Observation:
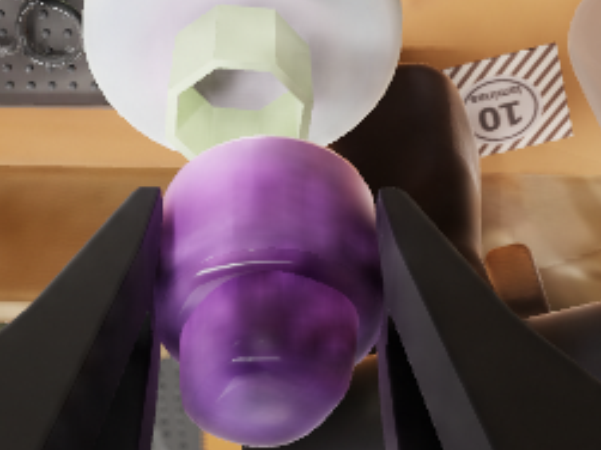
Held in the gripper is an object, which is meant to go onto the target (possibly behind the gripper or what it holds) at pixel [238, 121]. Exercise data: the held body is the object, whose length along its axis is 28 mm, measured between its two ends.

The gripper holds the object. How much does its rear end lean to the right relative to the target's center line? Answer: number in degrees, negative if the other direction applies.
1

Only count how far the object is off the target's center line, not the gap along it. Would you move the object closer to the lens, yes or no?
Yes

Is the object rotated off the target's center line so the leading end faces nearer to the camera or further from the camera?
nearer

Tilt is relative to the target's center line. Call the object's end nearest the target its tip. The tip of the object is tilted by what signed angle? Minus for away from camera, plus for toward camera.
+3°

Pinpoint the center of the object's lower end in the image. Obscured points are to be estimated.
(267, 210)

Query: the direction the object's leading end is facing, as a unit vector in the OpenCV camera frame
[-0.01, -0.55, 0.83]

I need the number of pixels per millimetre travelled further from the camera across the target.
5.5

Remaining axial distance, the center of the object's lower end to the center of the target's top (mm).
16.7 mm

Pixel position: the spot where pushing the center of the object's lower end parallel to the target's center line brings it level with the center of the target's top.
(268, 130)

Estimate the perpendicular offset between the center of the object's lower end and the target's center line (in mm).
4.7 mm
